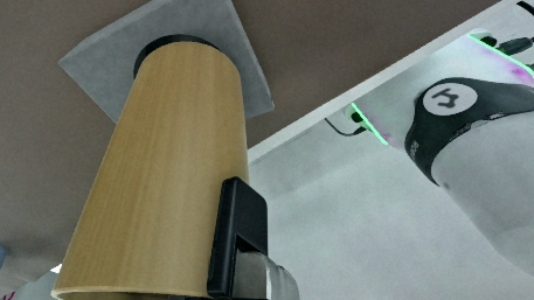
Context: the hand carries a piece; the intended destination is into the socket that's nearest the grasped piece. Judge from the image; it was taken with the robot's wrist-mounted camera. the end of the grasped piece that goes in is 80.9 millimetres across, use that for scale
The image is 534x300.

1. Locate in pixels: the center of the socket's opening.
(183, 82)
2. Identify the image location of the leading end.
(189, 84)
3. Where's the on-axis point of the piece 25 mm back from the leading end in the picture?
(186, 106)
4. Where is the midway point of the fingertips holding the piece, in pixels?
(235, 194)
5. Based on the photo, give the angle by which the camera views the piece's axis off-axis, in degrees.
41.7
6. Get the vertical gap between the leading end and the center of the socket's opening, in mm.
7
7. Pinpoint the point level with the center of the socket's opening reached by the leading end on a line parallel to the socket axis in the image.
(190, 79)
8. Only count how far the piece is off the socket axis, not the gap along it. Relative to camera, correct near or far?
Far
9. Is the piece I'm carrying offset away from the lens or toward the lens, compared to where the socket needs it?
It's offset toward the lens.
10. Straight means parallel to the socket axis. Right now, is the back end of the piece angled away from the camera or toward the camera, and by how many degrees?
Away from the camera, 7.5 degrees
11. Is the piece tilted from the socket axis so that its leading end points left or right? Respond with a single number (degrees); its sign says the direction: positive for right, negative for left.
-1.9
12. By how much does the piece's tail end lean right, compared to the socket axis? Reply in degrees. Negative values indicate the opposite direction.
1.9
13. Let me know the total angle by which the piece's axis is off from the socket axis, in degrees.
7.7
